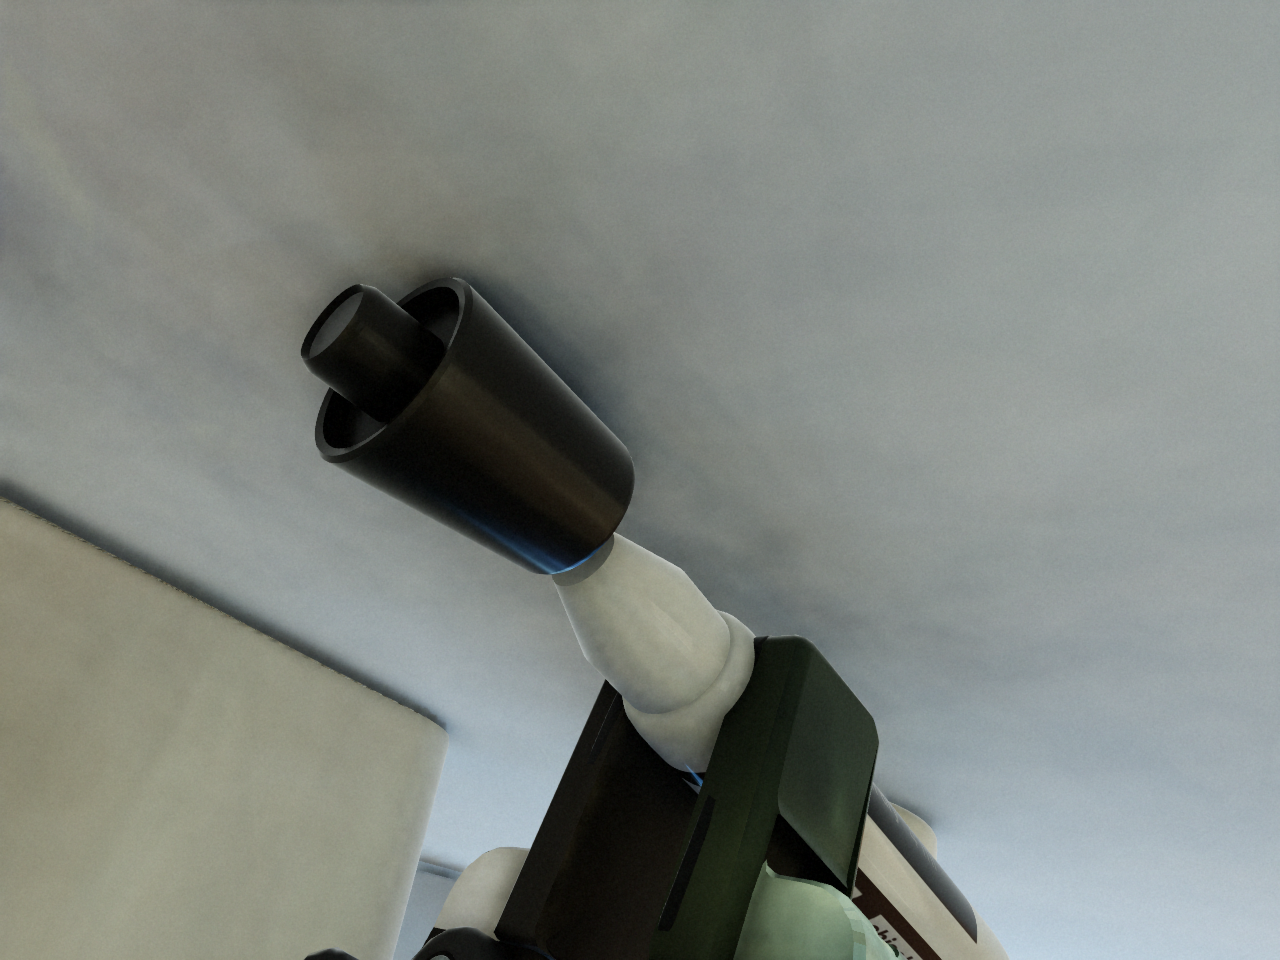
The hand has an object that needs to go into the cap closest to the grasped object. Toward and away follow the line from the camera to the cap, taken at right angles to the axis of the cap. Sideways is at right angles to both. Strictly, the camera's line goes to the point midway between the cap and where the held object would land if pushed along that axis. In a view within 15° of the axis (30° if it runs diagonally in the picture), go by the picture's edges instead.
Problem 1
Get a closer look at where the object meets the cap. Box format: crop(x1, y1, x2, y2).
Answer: crop(370, 420, 790, 840)
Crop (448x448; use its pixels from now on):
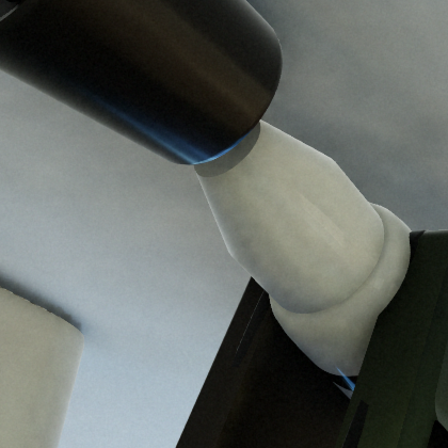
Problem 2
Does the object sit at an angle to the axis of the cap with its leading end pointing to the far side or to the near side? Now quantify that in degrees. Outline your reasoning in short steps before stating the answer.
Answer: Leading end at (226, 145)
20 mm back along its center line: (332, 262)
If it were straight, that would be at (343, 228)
The difference has a component of 14.0 px to the near side
At about 6.64 px/mm, that's 14.0 / 6.64 = 2.1 mm
Its rear end leans asin(2.1 / 20) = 6° that way, so its leading end points to the far side
Final answer: 6° to the far side
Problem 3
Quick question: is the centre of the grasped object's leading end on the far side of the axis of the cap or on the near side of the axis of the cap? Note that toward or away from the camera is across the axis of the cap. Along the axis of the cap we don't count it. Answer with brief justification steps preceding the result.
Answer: Leading end at (226, 145), cap at (218, 92)
Gap along the axis ≈ 6.1 mm
Pushed straight in, it lands at (184, 114)
Its miss has a component of 13.7 px to the far side
Scale that way ≈ 6.05 px/mm
Offset = 13.7 / 6.05 = 2.3 mm
Final answer: Far side
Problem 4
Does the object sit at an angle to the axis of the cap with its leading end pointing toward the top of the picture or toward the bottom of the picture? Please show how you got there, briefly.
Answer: Leading end at (226, 145)
20 mm back along its center line: (332, 262)
If it were straight, that would be at (343, 228)
The difference has a component of 33.6 px toward the bottom of the picture
At about 9.16 px/mm, that's 33.6 / 9.16 = 3.7 mm
Its rear end leans asin(3.7 / 20) = 11° that way, so its leading end points toward the top of the picture
Final answer: Up
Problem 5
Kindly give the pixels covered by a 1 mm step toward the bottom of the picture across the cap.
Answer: 10.8
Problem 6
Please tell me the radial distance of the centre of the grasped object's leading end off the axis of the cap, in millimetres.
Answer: 4.2
